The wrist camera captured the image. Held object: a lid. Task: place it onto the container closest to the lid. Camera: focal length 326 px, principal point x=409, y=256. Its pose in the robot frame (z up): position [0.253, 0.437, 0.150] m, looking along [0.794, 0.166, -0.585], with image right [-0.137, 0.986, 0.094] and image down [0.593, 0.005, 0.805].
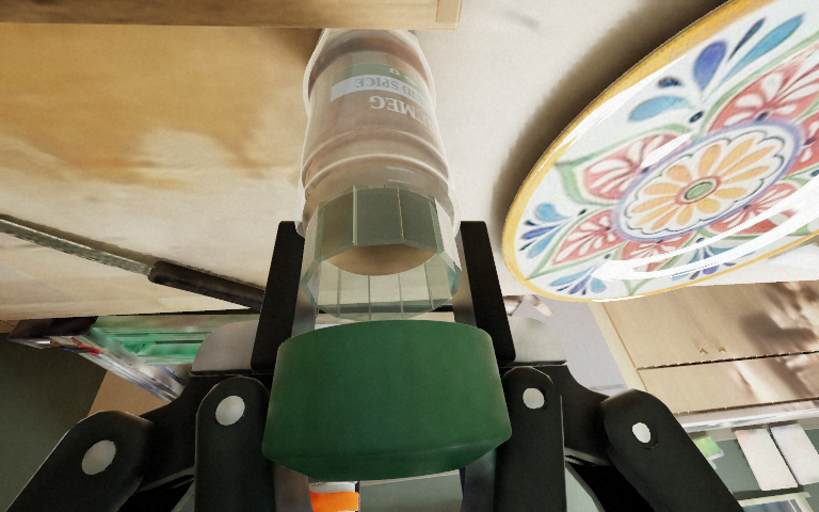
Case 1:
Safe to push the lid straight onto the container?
Not yet. Swing the lid's rear end 8 degrees towards the camera, pivoting on its leading end. Then slide it straight on.
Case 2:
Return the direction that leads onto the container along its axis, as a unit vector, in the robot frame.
[0.00, 0.00, -1.00]
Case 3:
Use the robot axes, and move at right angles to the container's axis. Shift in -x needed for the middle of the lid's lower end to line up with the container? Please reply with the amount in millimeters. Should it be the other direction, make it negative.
0.0
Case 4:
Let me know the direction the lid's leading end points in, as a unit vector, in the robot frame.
[-0.15, 0.01, -0.99]
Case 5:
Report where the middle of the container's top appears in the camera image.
x=383, y=288
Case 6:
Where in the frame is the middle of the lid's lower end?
x=387, y=349
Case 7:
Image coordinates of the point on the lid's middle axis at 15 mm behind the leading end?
x=390, y=437
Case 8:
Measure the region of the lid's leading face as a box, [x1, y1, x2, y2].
[277, 318, 491, 367]
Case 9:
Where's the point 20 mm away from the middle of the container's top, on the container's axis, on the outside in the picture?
x=388, y=383
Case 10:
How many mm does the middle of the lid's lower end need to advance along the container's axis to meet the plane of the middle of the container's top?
13.6 mm
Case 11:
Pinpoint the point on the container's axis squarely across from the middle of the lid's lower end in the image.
x=386, y=349
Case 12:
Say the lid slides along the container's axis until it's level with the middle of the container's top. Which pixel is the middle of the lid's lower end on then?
x=384, y=288
